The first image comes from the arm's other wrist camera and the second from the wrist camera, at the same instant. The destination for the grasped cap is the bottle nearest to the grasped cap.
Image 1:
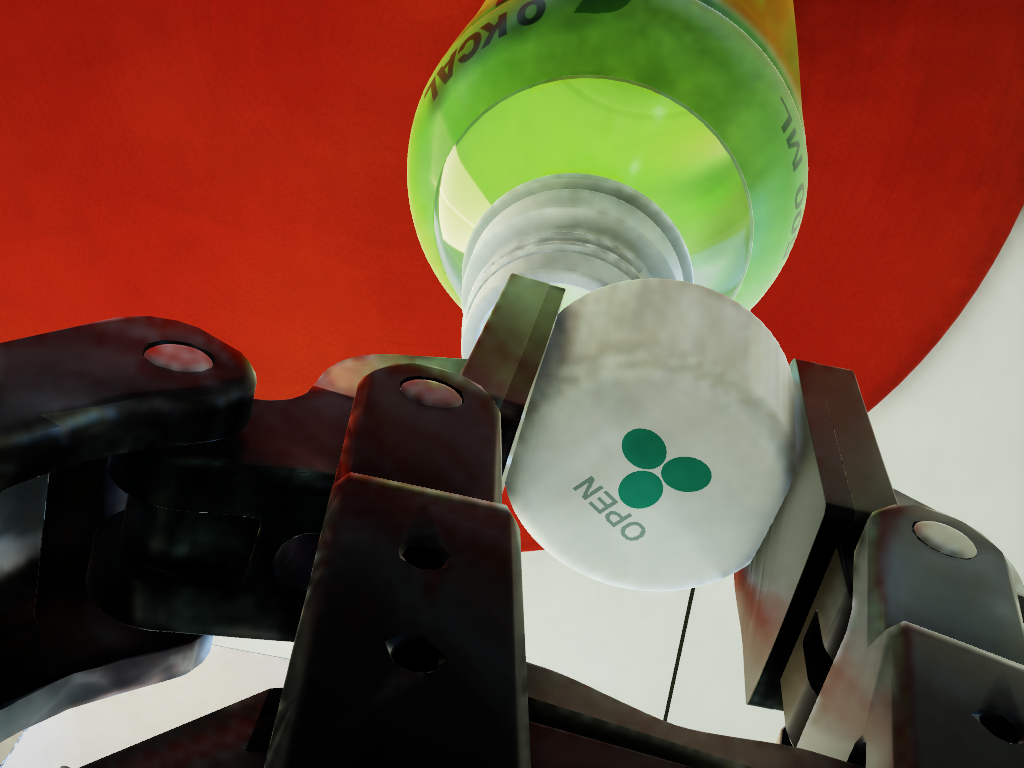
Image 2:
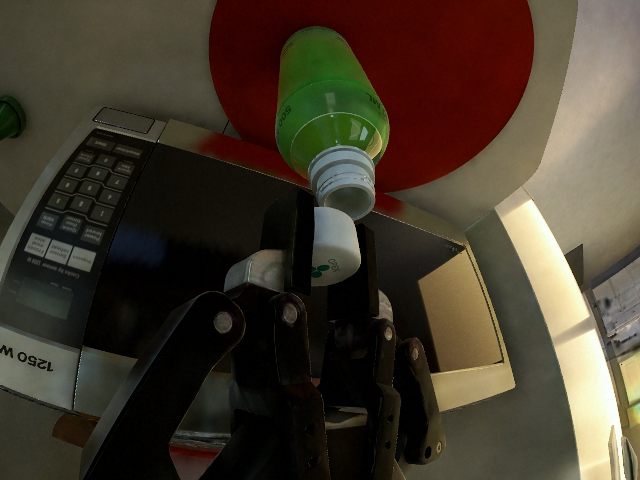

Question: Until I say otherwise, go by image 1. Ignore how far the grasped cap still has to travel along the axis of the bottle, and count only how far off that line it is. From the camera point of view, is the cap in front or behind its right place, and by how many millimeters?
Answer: In front, 7.1 mm
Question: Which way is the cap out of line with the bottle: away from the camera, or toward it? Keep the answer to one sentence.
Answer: It is out of line toward the camera.
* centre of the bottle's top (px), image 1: (556, 358)
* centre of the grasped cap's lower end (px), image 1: (657, 392)
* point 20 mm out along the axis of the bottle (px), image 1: (533, 447)
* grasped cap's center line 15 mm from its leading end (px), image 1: (647, 471)
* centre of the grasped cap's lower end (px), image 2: (317, 231)
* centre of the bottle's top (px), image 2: (347, 204)
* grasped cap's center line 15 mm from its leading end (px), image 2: (320, 263)
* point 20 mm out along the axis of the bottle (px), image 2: (354, 241)
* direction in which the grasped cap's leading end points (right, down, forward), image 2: [-0.09, -0.80, 0.59]
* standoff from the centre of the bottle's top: 14.9 mm
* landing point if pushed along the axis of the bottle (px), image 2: (314, 203)
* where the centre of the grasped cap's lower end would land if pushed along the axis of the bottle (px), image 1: (665, 328)
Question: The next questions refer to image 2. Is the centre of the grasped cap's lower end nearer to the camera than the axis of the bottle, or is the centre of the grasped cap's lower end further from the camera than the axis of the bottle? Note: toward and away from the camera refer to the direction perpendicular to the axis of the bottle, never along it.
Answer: nearer
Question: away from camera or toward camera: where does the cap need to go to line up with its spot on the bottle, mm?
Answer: away from camera, 3.3 mm
